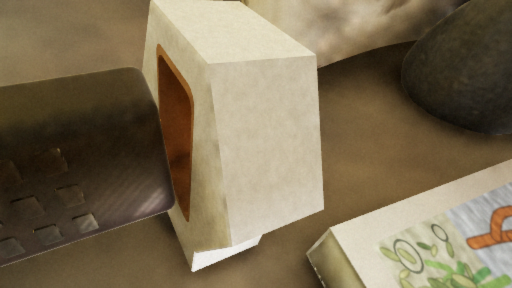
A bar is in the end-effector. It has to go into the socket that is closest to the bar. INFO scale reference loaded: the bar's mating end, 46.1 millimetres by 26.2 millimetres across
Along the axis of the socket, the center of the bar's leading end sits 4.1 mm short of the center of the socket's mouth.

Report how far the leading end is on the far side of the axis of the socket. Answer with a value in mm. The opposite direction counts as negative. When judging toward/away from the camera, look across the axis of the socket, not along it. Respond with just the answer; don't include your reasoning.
0
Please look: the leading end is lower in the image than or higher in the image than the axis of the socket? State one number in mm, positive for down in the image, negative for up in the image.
0
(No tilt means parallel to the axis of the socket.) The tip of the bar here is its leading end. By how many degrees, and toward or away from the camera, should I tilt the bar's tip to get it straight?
7 degrees, away from the camera.
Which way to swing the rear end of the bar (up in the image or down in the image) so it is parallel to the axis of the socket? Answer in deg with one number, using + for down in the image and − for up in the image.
-3
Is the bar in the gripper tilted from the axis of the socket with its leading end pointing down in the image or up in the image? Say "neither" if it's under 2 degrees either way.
Up
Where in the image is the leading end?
(161, 140)
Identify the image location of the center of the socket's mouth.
(173, 139)
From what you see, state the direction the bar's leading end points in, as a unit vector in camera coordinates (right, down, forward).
[0.90, -0.26, 0.36]
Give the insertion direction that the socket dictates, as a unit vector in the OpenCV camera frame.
[0.85, -0.20, 0.48]
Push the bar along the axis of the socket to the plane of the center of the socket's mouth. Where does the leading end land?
(173, 138)
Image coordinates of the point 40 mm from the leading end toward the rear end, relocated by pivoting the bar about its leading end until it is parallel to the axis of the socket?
(12, 170)
